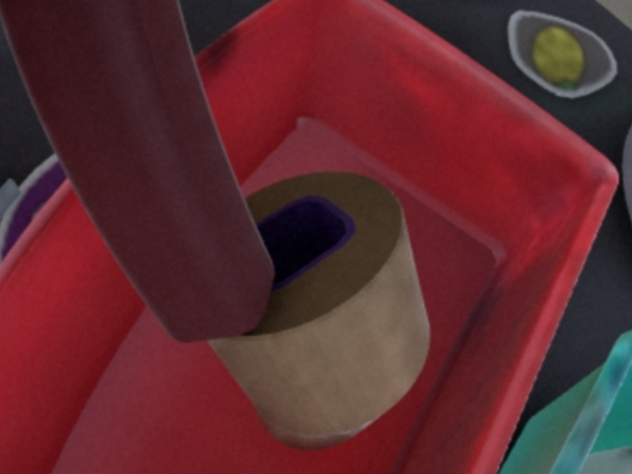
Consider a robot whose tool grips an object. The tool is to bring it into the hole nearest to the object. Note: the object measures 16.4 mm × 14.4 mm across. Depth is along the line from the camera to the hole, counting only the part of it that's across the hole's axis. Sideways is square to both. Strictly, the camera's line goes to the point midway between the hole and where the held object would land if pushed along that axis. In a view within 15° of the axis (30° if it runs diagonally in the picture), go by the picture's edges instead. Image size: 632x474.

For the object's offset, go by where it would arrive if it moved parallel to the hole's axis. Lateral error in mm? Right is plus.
-13 mm
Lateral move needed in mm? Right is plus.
13 mm
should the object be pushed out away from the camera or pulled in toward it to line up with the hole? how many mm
pushed out away from the camera, 6 mm
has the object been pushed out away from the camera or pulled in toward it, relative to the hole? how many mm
pulled in toward the camera, 6 mm
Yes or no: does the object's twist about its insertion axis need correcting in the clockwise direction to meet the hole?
No
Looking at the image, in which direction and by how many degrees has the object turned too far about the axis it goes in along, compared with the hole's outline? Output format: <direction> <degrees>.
clockwise 40
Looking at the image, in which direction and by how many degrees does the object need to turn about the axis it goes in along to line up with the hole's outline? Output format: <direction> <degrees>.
counterclockwise 40
